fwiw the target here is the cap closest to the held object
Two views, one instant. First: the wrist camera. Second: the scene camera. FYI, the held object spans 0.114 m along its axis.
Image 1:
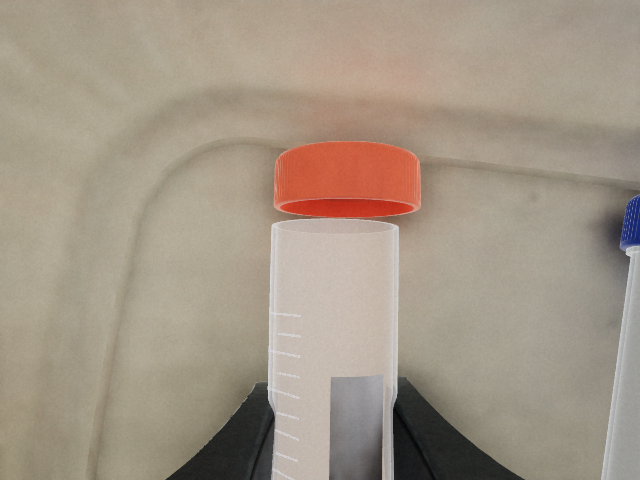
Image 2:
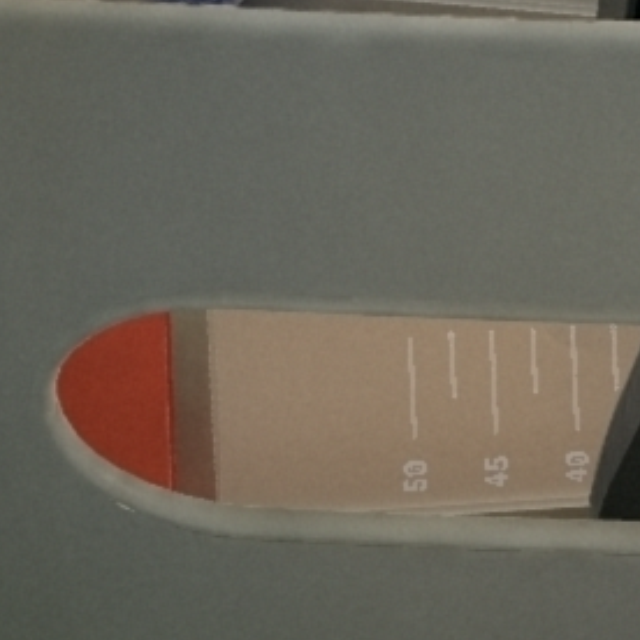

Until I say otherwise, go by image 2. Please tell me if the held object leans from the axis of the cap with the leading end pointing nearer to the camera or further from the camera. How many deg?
further, 1°

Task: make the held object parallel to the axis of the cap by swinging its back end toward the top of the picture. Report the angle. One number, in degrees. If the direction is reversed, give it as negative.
-1

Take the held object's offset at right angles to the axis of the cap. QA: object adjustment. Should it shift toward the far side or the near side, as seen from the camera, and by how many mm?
Far side, 3.0 mm

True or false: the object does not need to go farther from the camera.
False

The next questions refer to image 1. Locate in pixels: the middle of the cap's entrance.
(346, 209)

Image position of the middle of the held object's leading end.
(334, 227)

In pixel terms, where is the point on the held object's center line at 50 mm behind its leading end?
(331, 446)

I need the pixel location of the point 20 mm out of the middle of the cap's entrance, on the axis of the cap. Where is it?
(345, 292)

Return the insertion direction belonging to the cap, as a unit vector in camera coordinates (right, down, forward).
[0.01, -1.00, 0.07]

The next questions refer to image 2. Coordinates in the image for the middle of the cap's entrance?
(169, 376)

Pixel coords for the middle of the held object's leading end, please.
(214, 384)

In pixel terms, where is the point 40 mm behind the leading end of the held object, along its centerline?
(596, 365)

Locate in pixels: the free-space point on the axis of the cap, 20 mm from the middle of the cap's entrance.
(360, 369)

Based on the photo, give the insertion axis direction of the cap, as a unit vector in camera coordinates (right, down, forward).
[-0.99, 0.03, -0.12]

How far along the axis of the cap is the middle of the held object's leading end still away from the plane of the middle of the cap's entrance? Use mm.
4.6 mm

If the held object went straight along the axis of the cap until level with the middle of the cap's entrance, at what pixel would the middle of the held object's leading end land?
(169, 386)

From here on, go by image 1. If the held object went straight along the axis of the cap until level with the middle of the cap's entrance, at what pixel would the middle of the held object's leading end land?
(335, 208)

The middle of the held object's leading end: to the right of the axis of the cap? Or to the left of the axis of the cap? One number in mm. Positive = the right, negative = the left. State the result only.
-2.7

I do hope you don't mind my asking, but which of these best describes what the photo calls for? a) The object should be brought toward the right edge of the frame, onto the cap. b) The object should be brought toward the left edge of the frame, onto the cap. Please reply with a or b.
a
